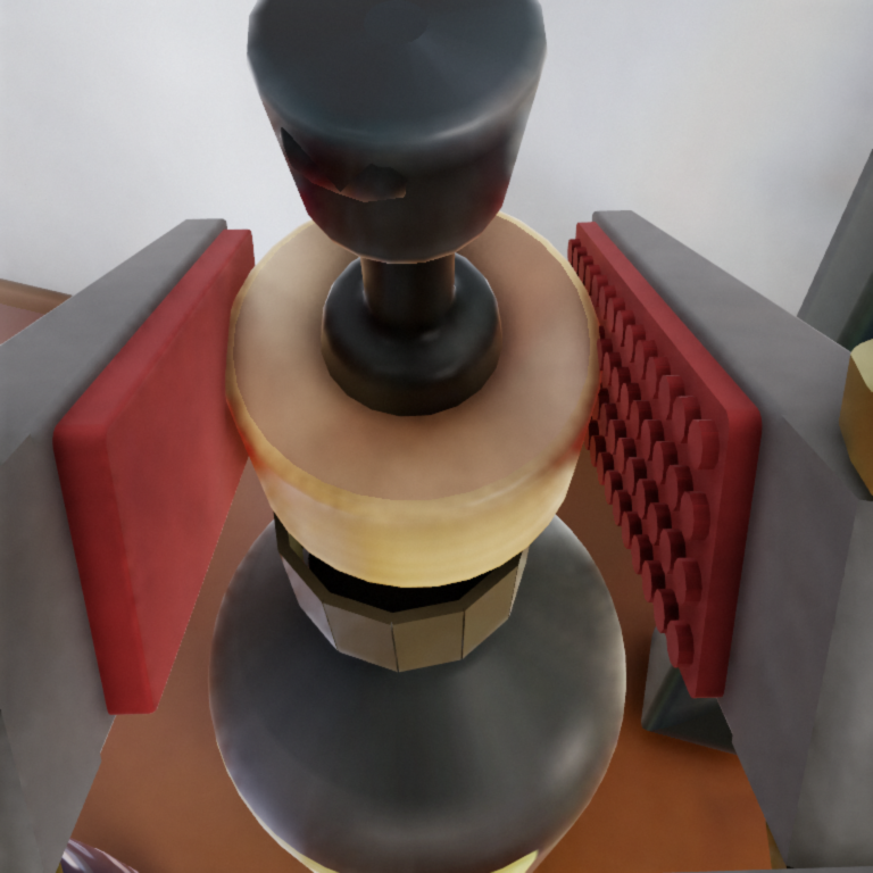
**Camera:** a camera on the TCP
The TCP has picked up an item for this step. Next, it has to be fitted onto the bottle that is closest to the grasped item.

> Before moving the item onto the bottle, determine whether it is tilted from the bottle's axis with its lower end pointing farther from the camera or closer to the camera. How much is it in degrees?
4 deg farther
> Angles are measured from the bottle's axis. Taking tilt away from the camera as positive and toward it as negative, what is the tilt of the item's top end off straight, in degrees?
-4°
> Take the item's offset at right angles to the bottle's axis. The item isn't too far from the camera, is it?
Yes, it is.
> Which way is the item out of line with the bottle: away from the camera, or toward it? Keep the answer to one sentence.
It is out of line away from the camera.
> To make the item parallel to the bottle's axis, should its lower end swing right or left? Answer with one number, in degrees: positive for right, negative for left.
0
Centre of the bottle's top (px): (402, 495)
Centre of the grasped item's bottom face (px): (416, 438)
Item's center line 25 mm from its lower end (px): (410, 319)
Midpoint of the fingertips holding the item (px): (412, 319)
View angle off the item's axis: 27 deg
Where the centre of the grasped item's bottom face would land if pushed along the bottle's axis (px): (417, 456)
